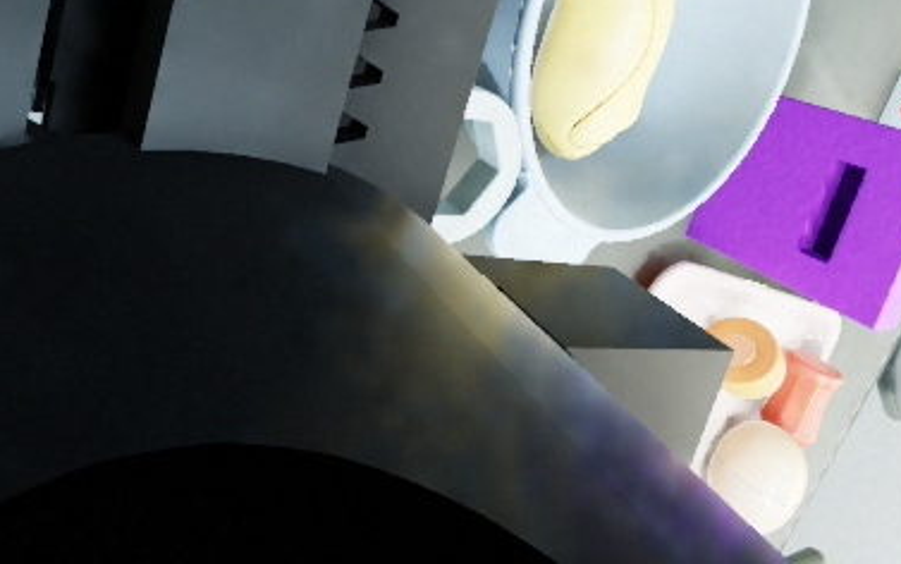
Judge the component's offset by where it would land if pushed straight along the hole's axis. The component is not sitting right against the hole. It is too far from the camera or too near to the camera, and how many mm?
Too far from the camera, by 1.5 mm.

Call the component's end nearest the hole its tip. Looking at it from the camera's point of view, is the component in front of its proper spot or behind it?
behind

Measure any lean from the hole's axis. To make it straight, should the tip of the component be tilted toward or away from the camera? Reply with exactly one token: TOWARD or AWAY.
AWAY

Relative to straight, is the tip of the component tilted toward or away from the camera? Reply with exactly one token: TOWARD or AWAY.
TOWARD

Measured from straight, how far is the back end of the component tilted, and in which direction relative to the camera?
4°, away from the camera
